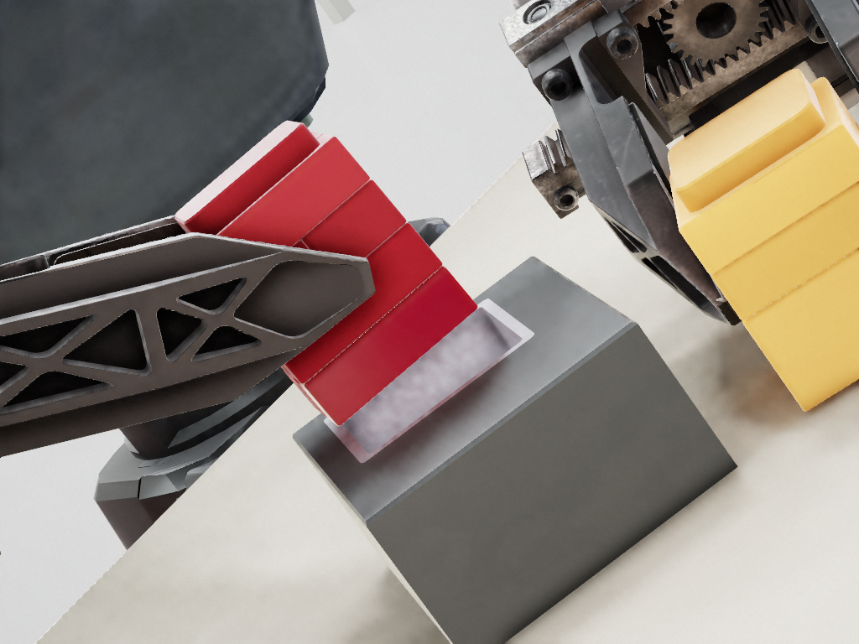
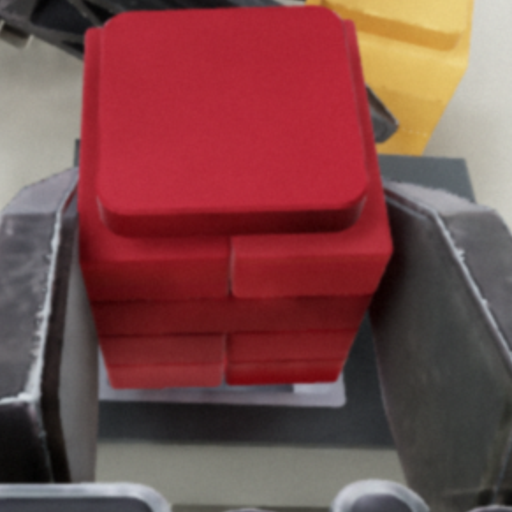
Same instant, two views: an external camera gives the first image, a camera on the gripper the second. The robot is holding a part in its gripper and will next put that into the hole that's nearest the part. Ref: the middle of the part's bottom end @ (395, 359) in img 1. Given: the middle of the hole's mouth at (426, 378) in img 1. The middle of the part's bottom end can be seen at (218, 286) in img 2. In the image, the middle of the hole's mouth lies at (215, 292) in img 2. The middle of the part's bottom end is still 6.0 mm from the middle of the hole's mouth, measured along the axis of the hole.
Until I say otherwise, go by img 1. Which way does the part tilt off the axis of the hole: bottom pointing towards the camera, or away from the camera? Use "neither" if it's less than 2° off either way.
Towards
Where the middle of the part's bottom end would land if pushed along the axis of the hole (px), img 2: (213, 305)
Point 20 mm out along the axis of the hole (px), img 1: (361, 288)

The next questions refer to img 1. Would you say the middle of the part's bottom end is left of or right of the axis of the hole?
Left
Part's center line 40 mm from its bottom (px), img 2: (226, 119)

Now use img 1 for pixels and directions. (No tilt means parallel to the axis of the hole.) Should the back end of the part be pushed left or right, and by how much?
Right, 4°

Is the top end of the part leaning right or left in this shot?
Left.
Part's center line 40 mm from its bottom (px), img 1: (248, 184)
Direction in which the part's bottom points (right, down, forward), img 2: [0.03, 0.49, 0.87]
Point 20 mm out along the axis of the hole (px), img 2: (234, 220)

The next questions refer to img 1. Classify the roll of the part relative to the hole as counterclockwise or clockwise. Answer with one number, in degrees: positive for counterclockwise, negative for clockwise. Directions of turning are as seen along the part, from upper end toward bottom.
1
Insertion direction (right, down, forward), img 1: [0.56, 0.78, 0.26]
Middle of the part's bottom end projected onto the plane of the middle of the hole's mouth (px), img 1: (415, 386)
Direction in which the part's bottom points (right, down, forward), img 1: [0.63, 0.76, 0.16]
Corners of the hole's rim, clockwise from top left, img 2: (113, 202), (309, 211), (331, 393), (105, 387)
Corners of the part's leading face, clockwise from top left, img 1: (315, 408), (449, 294), (479, 307), (338, 427)
